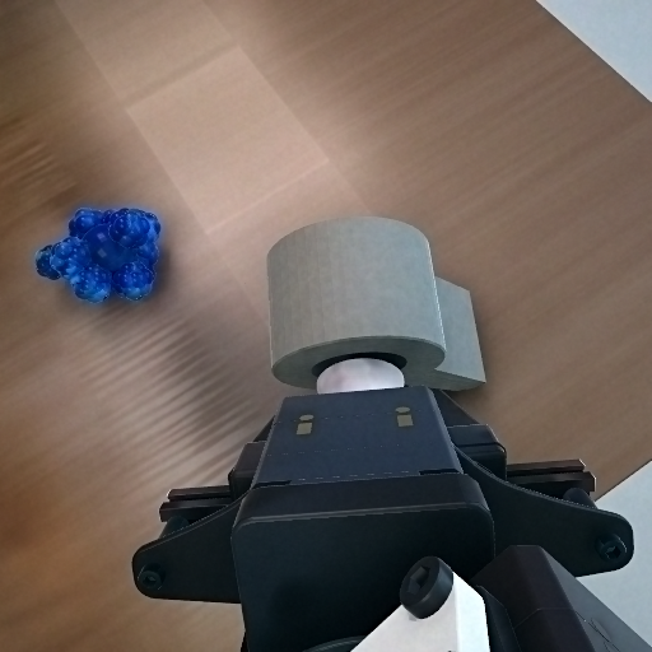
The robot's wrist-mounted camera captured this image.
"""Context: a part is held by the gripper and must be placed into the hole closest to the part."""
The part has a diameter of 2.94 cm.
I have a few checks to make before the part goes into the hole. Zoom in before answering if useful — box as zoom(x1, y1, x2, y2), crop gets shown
zoom(270, 290, 460, 480)
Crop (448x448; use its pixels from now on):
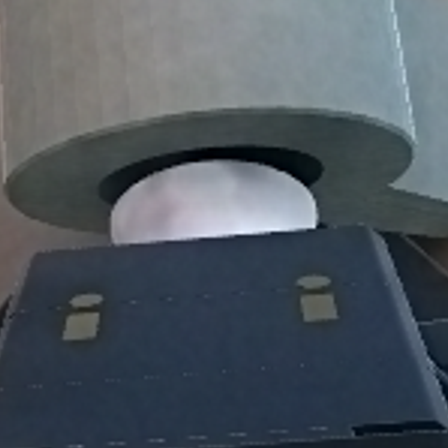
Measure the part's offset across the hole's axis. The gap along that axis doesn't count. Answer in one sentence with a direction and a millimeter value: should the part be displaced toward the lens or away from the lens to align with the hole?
It should be displaced 2.5 mm toward the lens.
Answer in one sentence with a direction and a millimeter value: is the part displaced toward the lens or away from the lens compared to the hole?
It is displaced 2.5 mm away from the lens.
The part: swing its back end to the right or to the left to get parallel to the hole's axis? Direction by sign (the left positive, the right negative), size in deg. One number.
-1.1
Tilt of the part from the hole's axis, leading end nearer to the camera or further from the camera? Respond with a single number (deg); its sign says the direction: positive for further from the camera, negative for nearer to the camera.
17.5
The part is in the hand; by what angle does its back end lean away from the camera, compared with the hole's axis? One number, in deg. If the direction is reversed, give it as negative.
-17.5
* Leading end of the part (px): (212, 217)
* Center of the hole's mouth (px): (210, 182)
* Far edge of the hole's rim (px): (213, 211)
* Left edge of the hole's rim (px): (97, 193)
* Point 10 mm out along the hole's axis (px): (217, 250)
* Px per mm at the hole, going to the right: 7.0
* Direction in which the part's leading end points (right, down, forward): [-0.03, -0.79, 0.62]
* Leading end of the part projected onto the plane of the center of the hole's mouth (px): (209, 187)
